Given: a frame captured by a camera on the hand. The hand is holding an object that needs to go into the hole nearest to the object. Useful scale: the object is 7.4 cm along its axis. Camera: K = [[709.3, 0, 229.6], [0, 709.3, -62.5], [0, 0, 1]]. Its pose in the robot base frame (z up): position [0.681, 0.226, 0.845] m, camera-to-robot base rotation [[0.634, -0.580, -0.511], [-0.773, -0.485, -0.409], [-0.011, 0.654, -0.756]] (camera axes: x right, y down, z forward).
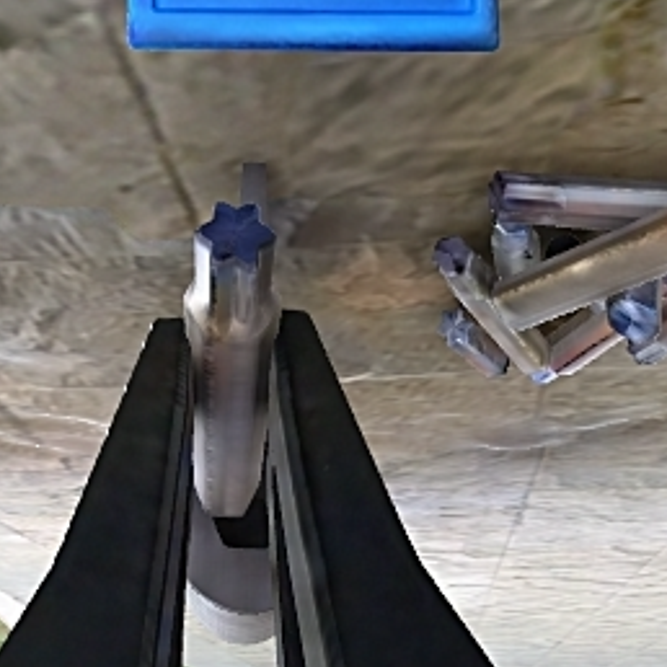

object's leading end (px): (226, 481)
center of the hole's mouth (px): (246, 499)
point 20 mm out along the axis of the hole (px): (248, 465)
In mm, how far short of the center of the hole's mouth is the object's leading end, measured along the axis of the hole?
Unclear when looking along the axis: roughly 0 to 10 mm. A look from the side would settle it.
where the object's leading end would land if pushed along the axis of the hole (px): (226, 483)
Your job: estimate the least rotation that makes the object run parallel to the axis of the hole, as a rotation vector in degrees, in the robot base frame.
[2, -3, 1]
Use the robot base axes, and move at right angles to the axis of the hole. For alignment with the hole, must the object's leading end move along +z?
yes
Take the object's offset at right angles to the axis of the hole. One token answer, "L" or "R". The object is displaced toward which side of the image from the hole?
L
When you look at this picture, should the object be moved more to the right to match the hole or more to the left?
right
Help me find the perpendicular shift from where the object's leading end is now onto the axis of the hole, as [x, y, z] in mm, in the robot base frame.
[2.2, -2.6, 2.0]
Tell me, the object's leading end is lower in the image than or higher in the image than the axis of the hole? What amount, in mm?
higher, 2.1 mm
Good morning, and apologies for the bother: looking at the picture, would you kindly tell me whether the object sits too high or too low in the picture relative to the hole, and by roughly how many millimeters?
Too high, by 2.1 mm
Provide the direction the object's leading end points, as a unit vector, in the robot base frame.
[-0.78, -0.62, 0.07]
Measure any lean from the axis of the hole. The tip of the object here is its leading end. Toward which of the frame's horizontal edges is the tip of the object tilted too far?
Toward the bottom edge
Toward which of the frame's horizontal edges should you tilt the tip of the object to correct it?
Toward the top edge
